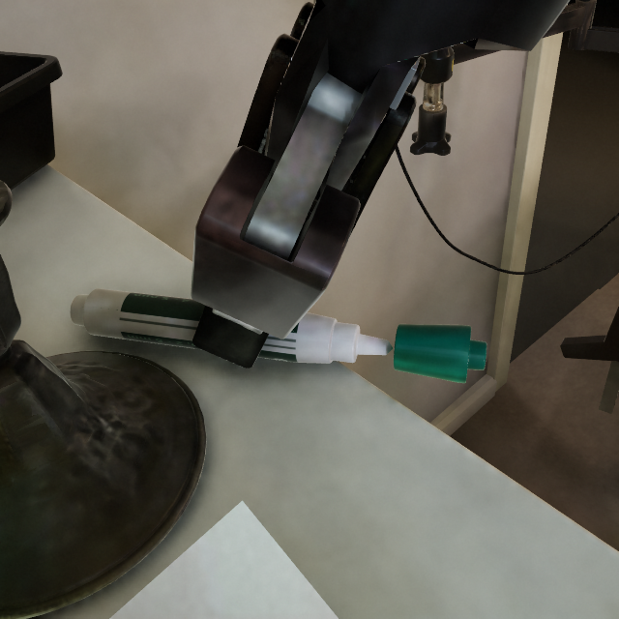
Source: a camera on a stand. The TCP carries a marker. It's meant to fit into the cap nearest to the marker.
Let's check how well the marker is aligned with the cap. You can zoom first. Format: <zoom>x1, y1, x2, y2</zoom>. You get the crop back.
<zoom>300, 300, 420, 420</zoom>
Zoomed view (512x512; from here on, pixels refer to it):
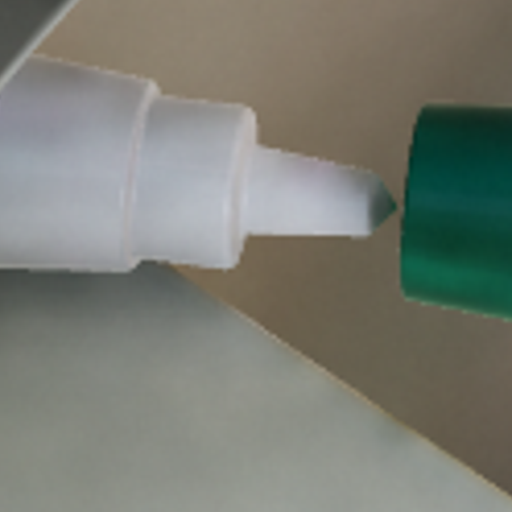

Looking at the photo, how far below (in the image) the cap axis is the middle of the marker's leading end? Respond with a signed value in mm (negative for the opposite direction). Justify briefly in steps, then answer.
Leading end at (398, 207), cap at (411, 200)
Gap along the axis ≈ 1.2 mm
Pushed straight in, it lands at (414, 209)
Its miss has a component of 8.2 px down in the image
Scale that way ≈ 13.04 px/mm
Offset = 8.2 / 13.04 = 0.6 mm
Answer: 0.6

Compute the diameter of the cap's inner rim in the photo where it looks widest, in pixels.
171

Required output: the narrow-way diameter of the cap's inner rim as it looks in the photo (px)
15

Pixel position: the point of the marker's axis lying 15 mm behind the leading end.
(207, 183)

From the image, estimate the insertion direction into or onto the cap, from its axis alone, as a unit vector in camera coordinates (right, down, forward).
[0.97, 0.09, -0.22]

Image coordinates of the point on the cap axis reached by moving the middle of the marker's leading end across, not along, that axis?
(395, 198)

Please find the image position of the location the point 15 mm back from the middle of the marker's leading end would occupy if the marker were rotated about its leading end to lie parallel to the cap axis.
(207, 187)
